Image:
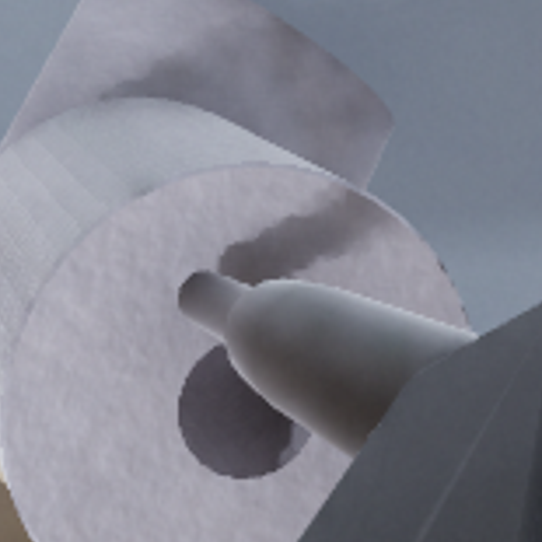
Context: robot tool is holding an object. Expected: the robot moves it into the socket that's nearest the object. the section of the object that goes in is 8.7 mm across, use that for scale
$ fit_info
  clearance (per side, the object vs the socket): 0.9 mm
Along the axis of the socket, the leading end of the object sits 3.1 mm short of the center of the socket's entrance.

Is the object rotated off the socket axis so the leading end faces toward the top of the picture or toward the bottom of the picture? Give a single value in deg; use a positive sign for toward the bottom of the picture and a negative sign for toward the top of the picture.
2
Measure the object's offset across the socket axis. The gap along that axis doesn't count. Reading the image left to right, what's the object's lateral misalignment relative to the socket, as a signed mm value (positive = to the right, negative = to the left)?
-3.9 mm
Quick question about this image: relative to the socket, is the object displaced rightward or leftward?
It's displaced leftward.
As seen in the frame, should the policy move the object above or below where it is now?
Below
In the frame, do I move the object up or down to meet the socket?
down
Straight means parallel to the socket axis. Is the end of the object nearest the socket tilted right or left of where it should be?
left
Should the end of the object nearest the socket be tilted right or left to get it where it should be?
right
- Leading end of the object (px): x=204, y=298
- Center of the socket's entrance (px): x=248, y=407
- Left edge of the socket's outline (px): x=177, y=411
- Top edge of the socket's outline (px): x=248, y=335
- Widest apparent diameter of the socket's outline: 145 px
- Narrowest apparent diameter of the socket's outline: 136 px
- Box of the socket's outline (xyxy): [178, 336, 317, 479]
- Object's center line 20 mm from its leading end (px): x=287, y=338
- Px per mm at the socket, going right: 13.2
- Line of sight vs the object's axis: 17 deg
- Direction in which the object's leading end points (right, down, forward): [-0.35, 0.04, 0.94]
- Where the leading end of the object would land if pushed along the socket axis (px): x=196, y=290
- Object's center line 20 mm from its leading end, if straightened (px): x=260, y=351
